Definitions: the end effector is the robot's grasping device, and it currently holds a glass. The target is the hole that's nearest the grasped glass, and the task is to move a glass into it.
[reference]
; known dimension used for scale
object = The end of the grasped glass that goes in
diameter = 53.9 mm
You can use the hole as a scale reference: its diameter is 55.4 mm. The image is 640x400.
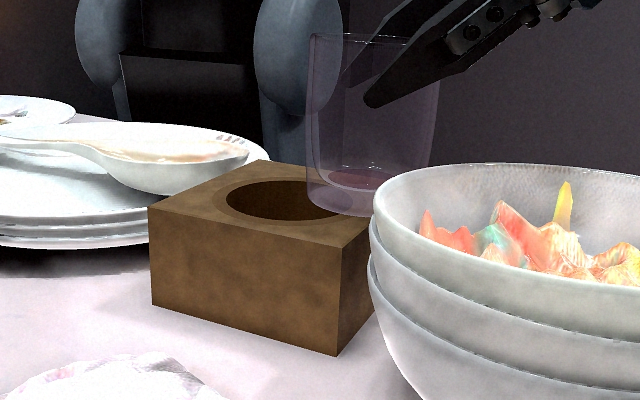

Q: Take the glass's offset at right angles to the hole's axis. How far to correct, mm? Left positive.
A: 31.9 mm
